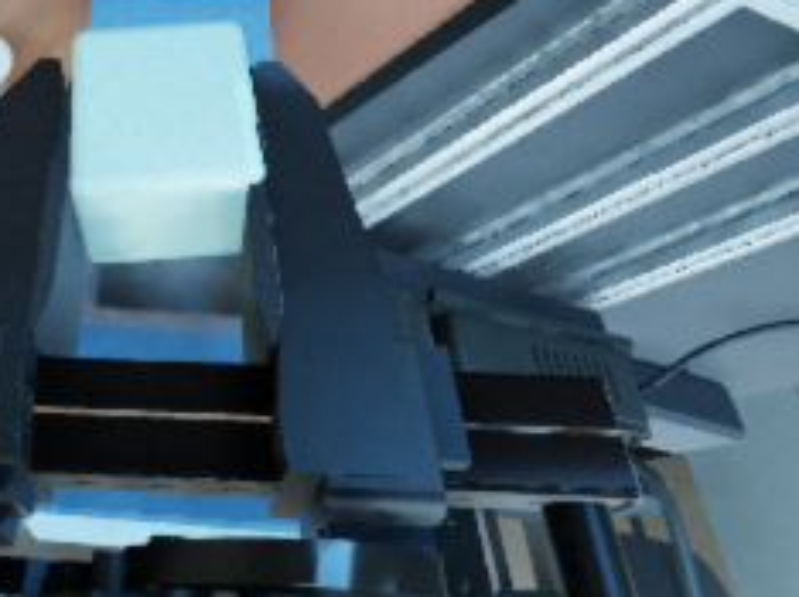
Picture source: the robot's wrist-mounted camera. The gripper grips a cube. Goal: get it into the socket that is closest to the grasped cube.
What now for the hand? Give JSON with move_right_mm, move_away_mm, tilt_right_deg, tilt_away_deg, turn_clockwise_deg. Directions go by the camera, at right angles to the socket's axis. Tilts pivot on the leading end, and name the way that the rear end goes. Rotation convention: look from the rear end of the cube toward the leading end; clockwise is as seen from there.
{"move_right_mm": 0.6, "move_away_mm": 4.5, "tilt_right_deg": 1, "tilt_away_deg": 1, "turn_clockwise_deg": 7}
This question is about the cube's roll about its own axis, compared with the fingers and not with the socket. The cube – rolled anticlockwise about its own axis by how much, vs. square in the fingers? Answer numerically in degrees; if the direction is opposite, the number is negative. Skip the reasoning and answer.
5
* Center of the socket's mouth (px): [171, 228]
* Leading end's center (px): [166, 178]
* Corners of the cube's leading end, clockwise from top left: [88, 111], [234, 101], [257, 255], [88, 267]
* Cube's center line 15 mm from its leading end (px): [164, 131]
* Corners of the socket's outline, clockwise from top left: [104, 152], [246, 159], [250, 317], [86, 307]
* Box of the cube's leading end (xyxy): [88, 101, 257, 267]
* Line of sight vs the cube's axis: 24 degrees
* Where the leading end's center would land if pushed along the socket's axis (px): [168, 253]
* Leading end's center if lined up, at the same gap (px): [170, 150]
